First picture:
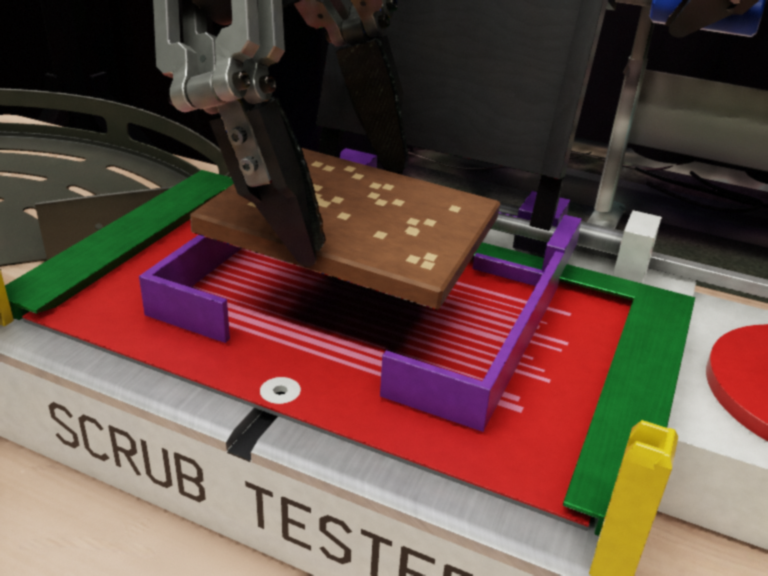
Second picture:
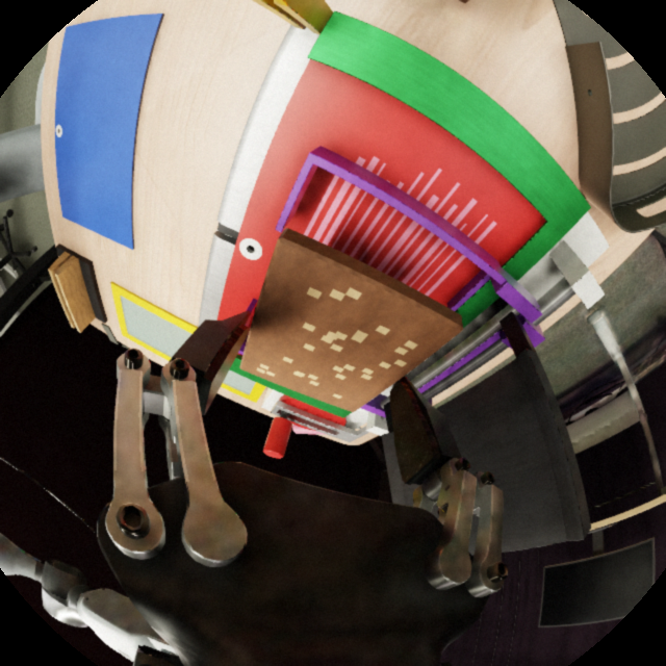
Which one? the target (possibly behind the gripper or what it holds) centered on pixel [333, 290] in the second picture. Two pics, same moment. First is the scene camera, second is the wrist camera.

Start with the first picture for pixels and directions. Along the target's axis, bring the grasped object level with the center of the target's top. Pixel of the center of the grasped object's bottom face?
(350, 306)
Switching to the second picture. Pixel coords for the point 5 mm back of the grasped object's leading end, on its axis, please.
(329, 348)
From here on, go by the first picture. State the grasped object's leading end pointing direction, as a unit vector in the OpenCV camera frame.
[-0.10, 0.83, 0.55]
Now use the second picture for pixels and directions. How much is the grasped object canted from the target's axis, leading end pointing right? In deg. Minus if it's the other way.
0.0
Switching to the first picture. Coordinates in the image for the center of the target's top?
(348, 314)
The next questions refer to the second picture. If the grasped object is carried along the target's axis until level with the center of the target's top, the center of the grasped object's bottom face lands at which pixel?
(343, 292)
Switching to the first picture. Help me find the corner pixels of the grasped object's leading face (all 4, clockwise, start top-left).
(189, 233), (288, 161), (497, 219), (438, 312)
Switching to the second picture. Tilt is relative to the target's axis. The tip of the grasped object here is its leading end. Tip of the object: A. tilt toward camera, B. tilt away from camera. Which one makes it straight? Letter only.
B
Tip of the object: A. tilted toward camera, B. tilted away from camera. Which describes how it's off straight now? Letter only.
A
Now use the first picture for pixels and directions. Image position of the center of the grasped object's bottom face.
(352, 226)
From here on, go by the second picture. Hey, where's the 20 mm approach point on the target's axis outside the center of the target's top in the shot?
(327, 311)
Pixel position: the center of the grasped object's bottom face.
(331, 340)
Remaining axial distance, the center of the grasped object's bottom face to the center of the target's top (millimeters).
39.9 mm
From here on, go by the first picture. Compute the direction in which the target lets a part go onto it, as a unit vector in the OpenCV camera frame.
[-0.05, 0.84, 0.54]
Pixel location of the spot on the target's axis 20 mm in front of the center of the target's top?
(349, 275)
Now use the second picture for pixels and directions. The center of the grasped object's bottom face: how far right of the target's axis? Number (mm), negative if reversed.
6.1
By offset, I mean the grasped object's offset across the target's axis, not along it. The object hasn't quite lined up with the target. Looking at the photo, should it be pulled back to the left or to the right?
It should be pulled back to the left.
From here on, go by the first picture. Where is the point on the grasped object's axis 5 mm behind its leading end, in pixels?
(353, 215)
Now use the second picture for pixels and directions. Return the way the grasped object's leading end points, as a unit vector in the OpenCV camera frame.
[0.19, -0.75, 0.63]
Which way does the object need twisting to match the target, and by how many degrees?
Clockwise, 2.7°
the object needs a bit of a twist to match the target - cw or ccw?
cw
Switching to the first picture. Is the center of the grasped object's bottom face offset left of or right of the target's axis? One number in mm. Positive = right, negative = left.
0.7
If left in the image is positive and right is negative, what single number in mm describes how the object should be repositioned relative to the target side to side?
+0.7 mm
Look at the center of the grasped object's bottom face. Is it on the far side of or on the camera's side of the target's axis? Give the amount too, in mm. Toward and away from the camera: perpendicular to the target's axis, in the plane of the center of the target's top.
Far side, 6.1 mm
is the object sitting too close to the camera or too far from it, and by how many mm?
too far from the camera, 6.1 mm
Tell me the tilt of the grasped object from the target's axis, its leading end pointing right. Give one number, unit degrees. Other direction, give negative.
-3.2
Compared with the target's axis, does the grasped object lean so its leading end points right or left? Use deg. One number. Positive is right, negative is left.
-3.2
